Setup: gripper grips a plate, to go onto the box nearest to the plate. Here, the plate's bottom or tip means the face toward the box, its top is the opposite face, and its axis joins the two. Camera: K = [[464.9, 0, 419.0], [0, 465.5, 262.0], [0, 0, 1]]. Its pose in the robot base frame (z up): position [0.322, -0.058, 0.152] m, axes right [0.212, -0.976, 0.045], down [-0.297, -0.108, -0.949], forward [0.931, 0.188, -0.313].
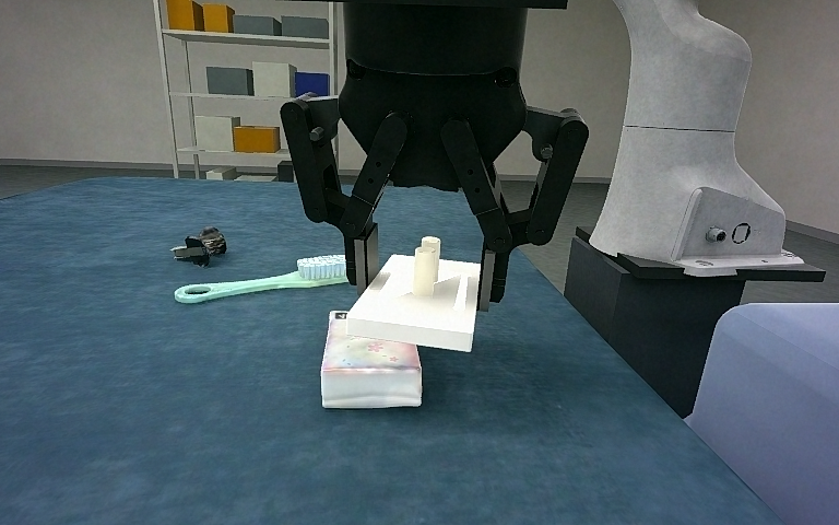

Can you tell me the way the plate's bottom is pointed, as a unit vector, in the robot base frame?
[0.01, 0.02, -1.00]
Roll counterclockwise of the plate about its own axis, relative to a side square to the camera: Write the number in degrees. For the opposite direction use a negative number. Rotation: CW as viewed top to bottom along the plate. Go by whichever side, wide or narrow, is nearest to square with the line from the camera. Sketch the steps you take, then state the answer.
Across its bottom, its midline runs from (372, 296) to (476, 309)
Square to the camera, that would run from (371, 298) to (476, 306)
So it's rolled about 8° clockwise
Answer: -8
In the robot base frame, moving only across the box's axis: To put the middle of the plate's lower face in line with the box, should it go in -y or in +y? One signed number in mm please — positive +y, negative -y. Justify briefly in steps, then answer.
Move right ≈ -29.8 mm, along [0.24, -0.97, 0.00]
Move away from the camera ≈ 6.3 mm, along [0.97, 0.24, 0.00]
y: -29.8 × -0.97 + 6.3 × 0.24 = 30.4 mm
Answer: 30.4
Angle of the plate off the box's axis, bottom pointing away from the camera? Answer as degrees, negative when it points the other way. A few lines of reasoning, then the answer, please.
If it were straight, the plate would be seen about 67° from end-on
It's seen about 66° from end-on
Its top leans 67 - 66 = 1° towards the camera, so its bottom points away from the camera
Answer: 1
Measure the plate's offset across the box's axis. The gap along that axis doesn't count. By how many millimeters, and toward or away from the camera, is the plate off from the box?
6.3 mm toward the camera.
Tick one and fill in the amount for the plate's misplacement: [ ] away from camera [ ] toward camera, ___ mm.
Toward camera, 6.3 mm
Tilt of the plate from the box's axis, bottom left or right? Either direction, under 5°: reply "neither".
neither
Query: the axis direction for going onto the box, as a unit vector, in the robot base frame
[0.00, 0.00, -1.00]
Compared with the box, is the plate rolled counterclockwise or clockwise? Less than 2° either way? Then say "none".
clockwise
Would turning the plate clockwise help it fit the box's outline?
No.
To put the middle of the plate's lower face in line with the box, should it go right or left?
left
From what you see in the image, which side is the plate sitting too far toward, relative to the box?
The right
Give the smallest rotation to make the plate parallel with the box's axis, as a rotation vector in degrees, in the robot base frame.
[-1, 0, 0]
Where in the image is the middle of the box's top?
(370, 335)
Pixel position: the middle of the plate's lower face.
(423, 302)
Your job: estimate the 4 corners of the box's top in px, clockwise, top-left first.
(330, 309), (410, 309), (421, 368), (319, 369)
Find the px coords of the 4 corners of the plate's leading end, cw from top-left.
(392, 268), (480, 278), (470, 352), (345, 335)
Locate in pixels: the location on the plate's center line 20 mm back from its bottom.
(426, 268)
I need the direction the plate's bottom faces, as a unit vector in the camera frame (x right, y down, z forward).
[-0.06, 0.95, 0.32]
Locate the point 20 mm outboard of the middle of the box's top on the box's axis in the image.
(371, 304)
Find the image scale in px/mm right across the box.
1.7
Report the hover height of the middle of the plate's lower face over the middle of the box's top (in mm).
24.8
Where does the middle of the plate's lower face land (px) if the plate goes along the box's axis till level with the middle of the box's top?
(421, 342)
